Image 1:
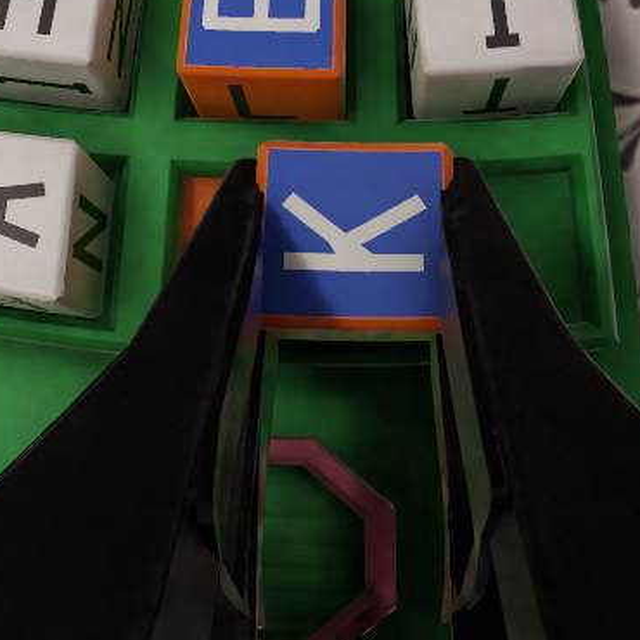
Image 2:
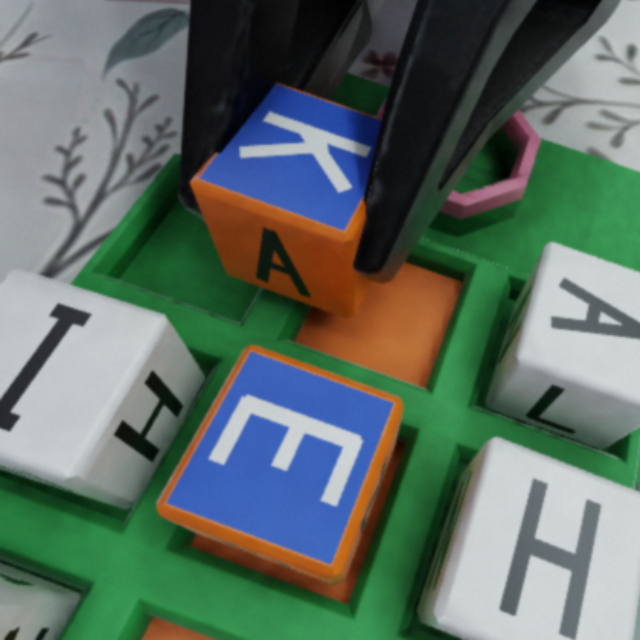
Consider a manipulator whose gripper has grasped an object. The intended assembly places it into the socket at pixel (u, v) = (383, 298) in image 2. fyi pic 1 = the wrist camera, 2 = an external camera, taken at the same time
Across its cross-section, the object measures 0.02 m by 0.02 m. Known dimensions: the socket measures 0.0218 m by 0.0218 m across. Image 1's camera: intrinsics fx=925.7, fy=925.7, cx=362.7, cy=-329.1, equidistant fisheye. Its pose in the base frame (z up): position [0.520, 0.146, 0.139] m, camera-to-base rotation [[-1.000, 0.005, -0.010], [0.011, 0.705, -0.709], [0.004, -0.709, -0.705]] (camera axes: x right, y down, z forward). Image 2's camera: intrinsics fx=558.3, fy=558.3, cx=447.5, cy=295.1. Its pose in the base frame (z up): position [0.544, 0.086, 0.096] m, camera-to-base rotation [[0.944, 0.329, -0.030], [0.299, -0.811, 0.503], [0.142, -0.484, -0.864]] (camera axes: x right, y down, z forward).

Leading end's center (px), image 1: (353, 261)
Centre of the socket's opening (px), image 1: (260, 251)
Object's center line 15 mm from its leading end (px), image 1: (353, 241)
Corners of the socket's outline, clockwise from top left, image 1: (172, 160), (354, 165), (355, 341), (161, 334)
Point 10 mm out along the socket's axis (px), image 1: (251, 237)
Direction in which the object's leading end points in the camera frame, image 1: [-0.01, 0.71, 0.70]
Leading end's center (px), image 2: (317, 245)
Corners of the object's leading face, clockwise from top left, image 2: (286, 177), (403, 219), (352, 324), (221, 275)
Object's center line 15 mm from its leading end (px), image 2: (309, 179)
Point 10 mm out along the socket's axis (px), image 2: (386, 264)
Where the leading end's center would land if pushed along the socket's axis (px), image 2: (319, 264)
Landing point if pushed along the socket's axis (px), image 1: (353, 267)
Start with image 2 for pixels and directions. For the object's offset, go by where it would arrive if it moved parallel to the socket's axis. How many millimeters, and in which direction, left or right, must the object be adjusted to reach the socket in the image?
9.8 mm, right
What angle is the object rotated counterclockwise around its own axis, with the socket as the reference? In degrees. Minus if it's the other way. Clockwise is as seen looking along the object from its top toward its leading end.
-1.2
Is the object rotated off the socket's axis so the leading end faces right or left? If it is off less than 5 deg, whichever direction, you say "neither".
neither
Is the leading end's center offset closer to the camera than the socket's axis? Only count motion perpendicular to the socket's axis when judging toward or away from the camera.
No
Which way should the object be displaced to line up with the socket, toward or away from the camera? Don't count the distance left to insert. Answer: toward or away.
toward
